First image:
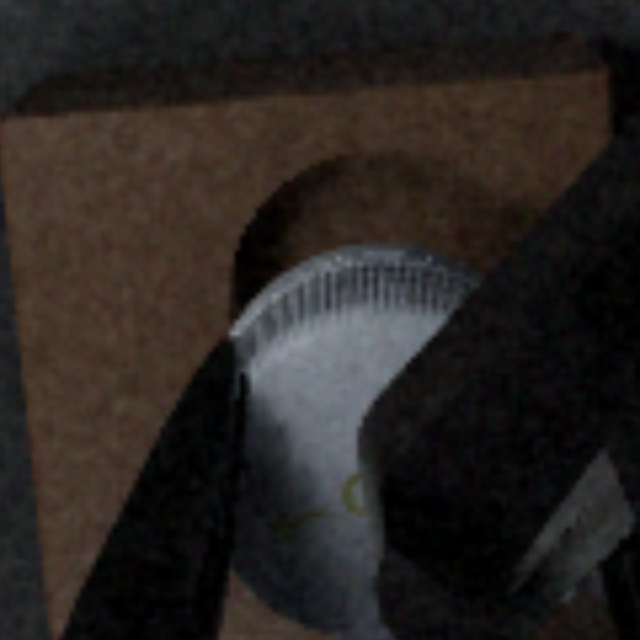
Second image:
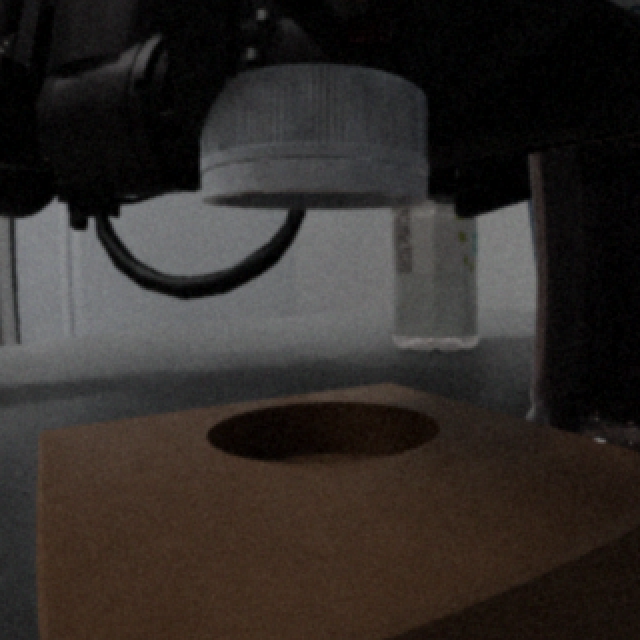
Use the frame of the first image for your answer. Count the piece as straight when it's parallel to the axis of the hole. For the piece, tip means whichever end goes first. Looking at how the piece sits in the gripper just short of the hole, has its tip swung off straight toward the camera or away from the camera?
Its tip has swung 4° toward the camera.
